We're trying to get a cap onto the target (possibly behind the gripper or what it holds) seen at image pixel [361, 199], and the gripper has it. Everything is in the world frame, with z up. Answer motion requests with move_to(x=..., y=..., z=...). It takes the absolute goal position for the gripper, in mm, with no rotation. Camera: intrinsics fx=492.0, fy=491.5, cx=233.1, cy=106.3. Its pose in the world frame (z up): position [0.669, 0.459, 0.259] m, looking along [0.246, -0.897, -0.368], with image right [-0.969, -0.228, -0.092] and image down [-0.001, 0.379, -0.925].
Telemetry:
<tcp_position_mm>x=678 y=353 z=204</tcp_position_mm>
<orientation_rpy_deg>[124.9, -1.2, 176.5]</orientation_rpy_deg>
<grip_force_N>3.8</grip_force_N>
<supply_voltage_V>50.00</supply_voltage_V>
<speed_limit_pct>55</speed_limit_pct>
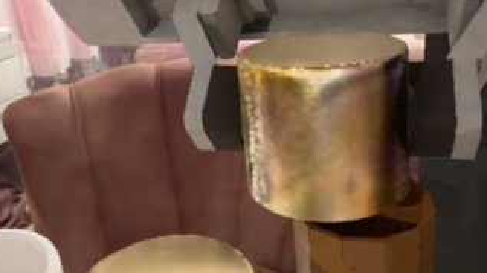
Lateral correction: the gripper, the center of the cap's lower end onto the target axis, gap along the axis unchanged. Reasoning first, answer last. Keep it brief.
Now at x=678 y=353 z=204
Move by x=-9 y=3 z=0
x: 678 - 9 = 669
y: 353 + 3 = 356
z: 204 + 0 = 204
So: move_to(x=669, y=356, z=204)
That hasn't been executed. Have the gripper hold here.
move_to(x=678, y=353, z=204)
